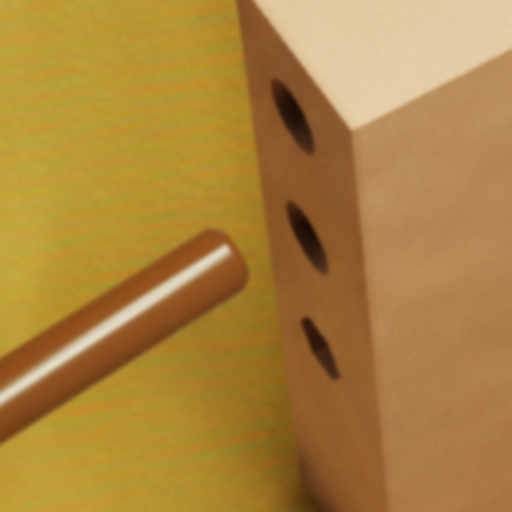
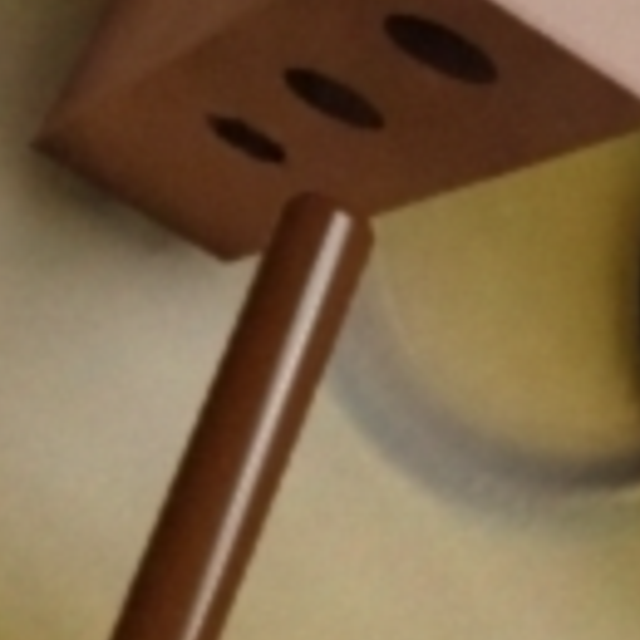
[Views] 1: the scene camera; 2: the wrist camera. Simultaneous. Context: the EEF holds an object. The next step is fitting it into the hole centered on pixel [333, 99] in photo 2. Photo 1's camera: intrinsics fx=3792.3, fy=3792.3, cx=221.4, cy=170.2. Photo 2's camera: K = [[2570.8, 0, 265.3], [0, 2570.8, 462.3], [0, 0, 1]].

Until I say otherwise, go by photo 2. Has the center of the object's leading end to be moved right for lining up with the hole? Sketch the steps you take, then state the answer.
Leading end at (333, 209), hole at (333, 99)
Gap along the axis ≈ 8.4 mm
Pushed straight in, it lands at (391, 98)
Its miss has a component of 51.1 px right
Scale that way ≈ 15.14 px/mm
Offset = 51.1 / 15.14 = 3.4 mm
Final answer: No

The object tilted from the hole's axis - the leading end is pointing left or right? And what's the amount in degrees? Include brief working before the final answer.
Leading end at (333, 209)
20 mm back along its center line: (221, 495)
If it were straight, that would be at (191, 481)
The difference has a component of 32.5 px right
At about 15.84 px/mm, that's 32.5 / 15.84 = 2.1 mm
Its tail end leans asin(2.1 / 20) = 6° that way, so its leading end points left
Final answer: 6° left

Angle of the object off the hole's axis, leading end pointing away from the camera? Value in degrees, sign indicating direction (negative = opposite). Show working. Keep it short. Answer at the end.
Leading end at (333, 209)
20 mm back along its center line: (221, 495)
If it were straight, that would be at (191, 481)
The difference has a component of 0.6 px farther from the camera
At about 2.43 px/mm, that's 0.6 / 2.43 = 0.2 mm
Its tail end leans asin(0.2 / 20) = 1° that way, so its leading end points closer to the camera
Final answer: -1

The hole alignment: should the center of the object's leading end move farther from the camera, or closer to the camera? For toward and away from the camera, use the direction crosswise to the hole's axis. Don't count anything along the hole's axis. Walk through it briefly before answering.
Photo 2: leading end at (333, 209), hole at (333, 99)
Photo 1: leading end at (232, 254), hole at (307, 237)
Let g be the gap along the axis, d the offset away from photo 2's camera, and s the offset to the right in photo 2
s ≈ 3.4 mm
In photo 2 it looks 6.2 mm out along the axis: 0.95 g + 0.3 d = 6.2
In photo 1 it looks -1.8 mm across the axis (down is positive): 0.71 d + 0.7 s = -1.8
Solving: g = 8.4 mm, d = -5.9 mm
Final answer: Farther
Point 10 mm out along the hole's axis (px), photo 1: (212, 287)
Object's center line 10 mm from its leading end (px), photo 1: (141, 312)
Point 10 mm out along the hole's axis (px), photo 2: (266, 227)
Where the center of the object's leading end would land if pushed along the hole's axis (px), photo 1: (313, 212)

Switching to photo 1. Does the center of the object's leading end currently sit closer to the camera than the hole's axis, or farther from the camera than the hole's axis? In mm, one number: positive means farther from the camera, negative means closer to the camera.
-6.5

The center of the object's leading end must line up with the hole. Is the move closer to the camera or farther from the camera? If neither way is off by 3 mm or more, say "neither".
Farther
